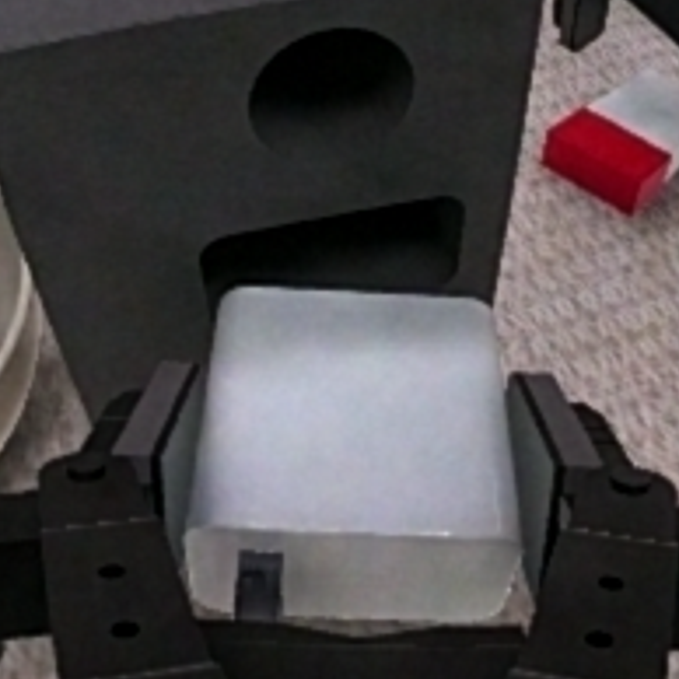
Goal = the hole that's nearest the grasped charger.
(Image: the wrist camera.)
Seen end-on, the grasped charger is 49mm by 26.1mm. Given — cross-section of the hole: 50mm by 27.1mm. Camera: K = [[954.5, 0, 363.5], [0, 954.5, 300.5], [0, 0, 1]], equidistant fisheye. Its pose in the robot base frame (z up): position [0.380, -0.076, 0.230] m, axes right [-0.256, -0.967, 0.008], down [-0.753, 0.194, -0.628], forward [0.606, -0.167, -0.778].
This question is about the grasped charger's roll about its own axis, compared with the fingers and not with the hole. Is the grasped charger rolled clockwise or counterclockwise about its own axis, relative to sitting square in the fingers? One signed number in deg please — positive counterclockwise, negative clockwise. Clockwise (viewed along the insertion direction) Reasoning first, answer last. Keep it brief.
Across its leading end, its midline runs from (221, 336) to (488, 349)
Square in the fingers, that would run from (221, 339) to (488, 346)
So it's rolled about 2° clockwise
So: -2
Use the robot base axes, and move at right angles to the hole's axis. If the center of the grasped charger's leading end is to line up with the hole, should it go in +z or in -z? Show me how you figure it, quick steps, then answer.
Move right ≈ 1.0 mm, along [0.00, -0.98, 0.19]
Move away from the camera ≈ -4.7 mm, along [0.00, -0.19, -0.98]
z: 1.0 × 0.19 + -4.7 × -0.98 = 4.8 mm
So: +z
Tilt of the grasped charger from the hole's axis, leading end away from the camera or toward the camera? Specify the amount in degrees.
Away, 11°
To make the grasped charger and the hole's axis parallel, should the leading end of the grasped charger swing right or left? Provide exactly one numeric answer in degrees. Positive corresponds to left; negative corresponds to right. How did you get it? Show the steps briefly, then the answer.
Leading end at (355, 343)
50 mm back along its center line: (351, 584)
If it were straight, that would be at (436, 593)
The difference has a component of 75.9 px left
At about 6.59 px/mm, that's 75.9 / 6.59 = 11.5 mm
Its rear end leans asin(11.5 / 50) = 13° that way, so its leading end points right
So: +13
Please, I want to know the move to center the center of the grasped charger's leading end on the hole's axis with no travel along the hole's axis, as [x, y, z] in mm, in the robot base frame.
[0.0, -0.1, 4.8]
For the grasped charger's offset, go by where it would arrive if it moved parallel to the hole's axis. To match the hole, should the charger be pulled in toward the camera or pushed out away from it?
Pulled in
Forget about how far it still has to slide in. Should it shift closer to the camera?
Yes
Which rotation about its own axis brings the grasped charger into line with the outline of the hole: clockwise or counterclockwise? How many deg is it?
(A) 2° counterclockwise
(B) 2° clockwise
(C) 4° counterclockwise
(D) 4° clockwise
C
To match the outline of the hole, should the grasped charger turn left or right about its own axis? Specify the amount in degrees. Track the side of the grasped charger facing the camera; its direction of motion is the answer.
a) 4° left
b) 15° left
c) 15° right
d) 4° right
a
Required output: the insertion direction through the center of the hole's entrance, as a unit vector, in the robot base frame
[1.00, 0.00, 0.00]
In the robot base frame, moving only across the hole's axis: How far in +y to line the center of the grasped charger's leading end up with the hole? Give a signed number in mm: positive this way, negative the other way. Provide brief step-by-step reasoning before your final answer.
Move right ≈ 1.0 mm, along [0.00, -0.98, 0.19]
Move away from the camera ≈ -4.7 mm, along [0.00, -0.19, -0.98]
y: 1.0 × -0.98 + -4.7 × -0.19 = -0.1 mm
So: -0.1
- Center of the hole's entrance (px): (335, 265)
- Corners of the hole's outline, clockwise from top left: (195, 241), (468, 190), (456, 285), (212, 334)
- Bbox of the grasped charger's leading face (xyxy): [218, 283, 499, 396]
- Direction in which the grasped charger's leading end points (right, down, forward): [0.01, -0.69, 0.73]
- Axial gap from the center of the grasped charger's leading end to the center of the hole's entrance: 15.1 mm
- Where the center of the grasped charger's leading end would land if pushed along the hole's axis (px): (335, 281)
